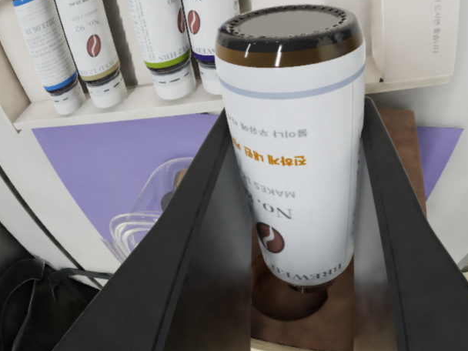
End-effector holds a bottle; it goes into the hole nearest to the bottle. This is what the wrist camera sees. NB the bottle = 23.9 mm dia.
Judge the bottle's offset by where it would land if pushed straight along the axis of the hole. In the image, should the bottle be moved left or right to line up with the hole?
Left

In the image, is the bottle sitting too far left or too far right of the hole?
Right

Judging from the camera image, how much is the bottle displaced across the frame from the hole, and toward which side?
7 mm toward the right

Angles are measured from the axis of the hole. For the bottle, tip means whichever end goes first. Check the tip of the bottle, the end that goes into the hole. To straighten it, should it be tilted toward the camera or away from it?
Away from it

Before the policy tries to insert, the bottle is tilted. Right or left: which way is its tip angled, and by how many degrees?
Right, 3 degrees

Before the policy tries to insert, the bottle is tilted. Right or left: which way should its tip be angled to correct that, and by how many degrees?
Left, 3 degrees

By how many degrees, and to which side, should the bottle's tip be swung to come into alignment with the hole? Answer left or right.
3 degrees, left
